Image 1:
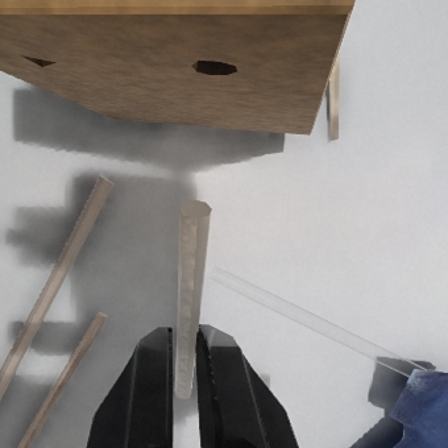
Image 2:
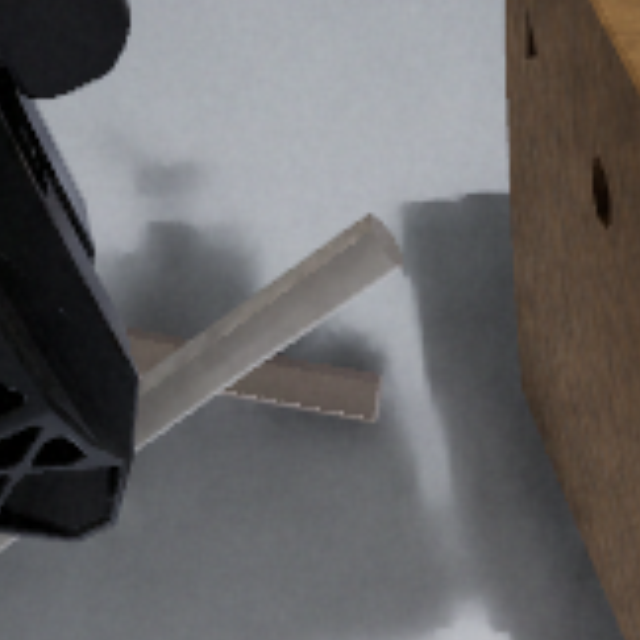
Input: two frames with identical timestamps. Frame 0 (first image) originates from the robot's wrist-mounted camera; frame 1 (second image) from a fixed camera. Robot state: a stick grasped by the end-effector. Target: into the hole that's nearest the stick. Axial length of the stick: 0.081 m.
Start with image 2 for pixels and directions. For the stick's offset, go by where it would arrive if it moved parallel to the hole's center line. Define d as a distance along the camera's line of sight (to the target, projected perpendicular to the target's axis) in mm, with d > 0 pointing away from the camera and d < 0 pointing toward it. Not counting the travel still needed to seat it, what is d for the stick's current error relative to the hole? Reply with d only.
1.1
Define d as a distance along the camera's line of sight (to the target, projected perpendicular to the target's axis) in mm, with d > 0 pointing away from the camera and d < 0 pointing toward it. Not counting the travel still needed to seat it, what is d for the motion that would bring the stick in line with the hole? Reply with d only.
-1.1
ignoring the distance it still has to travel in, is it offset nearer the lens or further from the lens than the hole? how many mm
further from the lens, 1.1 mm
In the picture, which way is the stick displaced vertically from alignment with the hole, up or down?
Down
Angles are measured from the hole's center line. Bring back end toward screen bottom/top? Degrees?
Toward screen top, 22.0°
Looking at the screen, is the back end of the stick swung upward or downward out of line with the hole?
downward
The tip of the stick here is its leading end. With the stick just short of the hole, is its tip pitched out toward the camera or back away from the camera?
Out toward the camera
